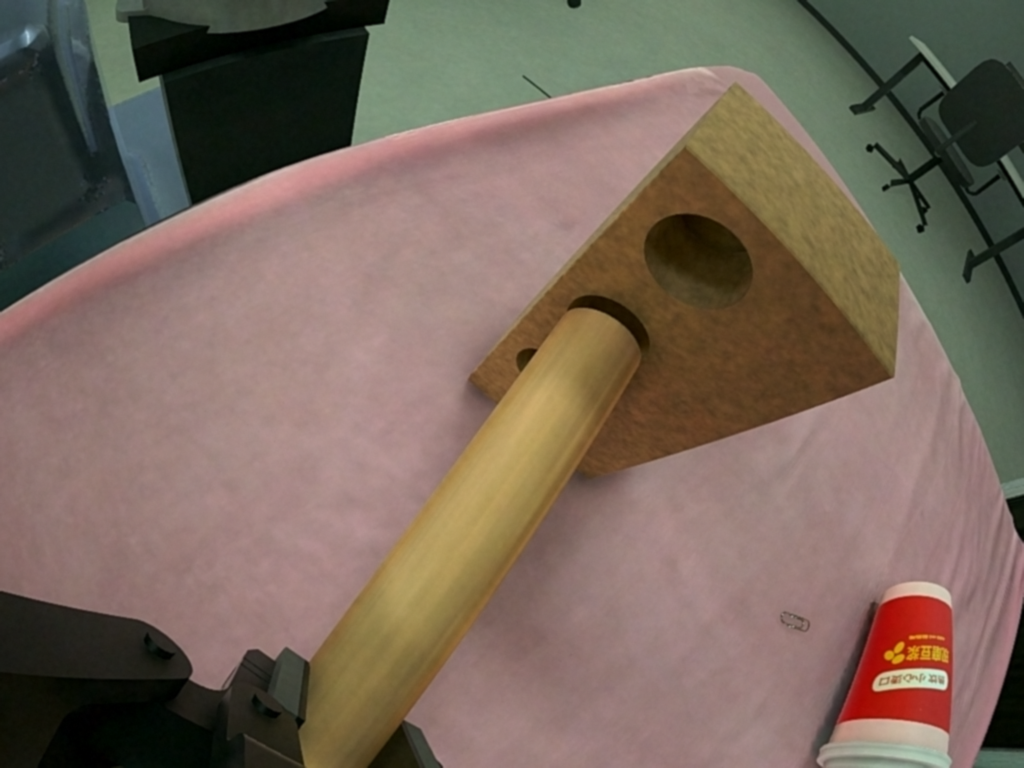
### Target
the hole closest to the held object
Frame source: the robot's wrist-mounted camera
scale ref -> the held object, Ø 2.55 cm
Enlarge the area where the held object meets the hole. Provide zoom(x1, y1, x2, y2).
zoom(310, 130, 760, 580)
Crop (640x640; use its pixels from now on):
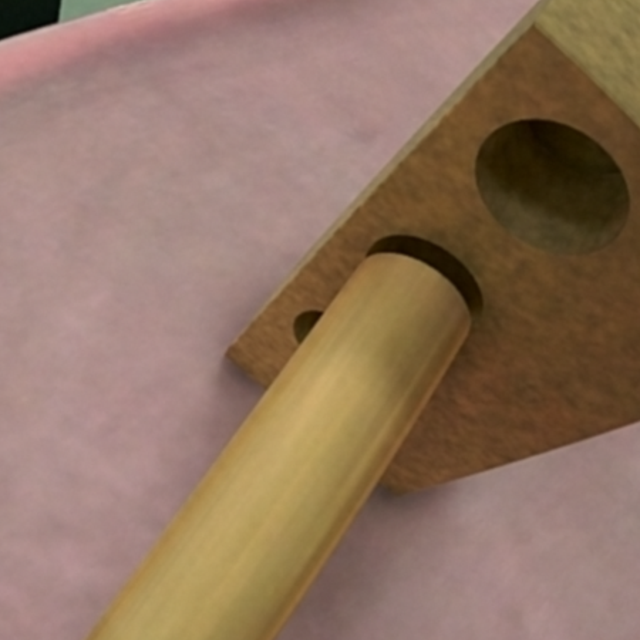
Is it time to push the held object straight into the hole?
No. Swing the held object's back end 5° toward the viewer, pivoting on its leading end. Then slide it straight in.
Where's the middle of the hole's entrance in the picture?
(422, 286)
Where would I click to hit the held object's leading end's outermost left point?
(361, 262)
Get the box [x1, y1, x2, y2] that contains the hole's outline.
[365, 235, 483, 334]
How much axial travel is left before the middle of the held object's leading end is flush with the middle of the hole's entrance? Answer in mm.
3.2 mm
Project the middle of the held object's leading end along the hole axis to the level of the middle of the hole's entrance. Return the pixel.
(422, 286)
